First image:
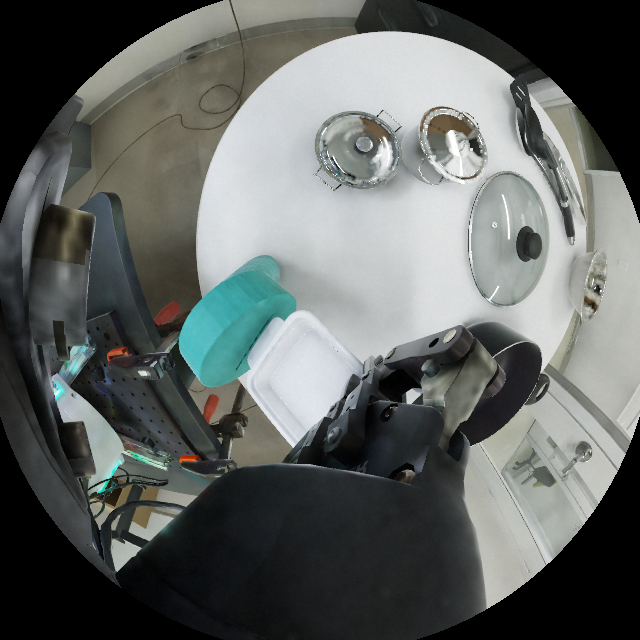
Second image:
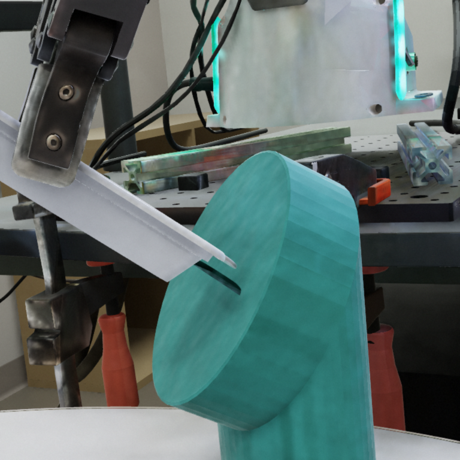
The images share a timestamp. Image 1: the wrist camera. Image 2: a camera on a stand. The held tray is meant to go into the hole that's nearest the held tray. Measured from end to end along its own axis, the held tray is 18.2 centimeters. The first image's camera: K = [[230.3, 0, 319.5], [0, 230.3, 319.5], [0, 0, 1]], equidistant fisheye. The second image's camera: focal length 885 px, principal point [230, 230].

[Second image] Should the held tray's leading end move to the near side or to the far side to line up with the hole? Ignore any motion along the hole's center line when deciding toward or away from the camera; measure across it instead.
Far side
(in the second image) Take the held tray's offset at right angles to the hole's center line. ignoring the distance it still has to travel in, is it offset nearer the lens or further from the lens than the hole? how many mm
nearer the lens, 18 mm
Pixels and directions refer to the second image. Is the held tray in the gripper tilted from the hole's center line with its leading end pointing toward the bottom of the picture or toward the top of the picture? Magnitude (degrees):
Down, 8.1°
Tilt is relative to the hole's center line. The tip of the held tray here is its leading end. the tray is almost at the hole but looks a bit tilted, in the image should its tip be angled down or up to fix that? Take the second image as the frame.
its tip should be angled up.
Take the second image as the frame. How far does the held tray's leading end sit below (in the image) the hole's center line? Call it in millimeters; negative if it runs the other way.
-7
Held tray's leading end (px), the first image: [259, 337]
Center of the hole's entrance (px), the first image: [252, 344]
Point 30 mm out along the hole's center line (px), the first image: [273, 367]
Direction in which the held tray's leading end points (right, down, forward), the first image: [-0.66, -0.66, 0.35]
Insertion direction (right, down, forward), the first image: [-0.72, -0.65, 0.22]
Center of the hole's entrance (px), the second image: [214, 273]
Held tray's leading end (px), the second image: [221, 258]
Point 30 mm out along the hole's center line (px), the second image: [155, 248]
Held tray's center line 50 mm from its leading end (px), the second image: [124, 196]
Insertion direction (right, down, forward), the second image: [0.86, 0.39, 0.33]
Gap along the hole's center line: 6 mm
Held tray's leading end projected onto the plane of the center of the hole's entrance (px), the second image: [233, 263]
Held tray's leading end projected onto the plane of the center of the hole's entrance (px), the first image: [255, 332]
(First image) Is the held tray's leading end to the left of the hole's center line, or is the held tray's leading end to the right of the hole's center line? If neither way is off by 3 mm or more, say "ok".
Right
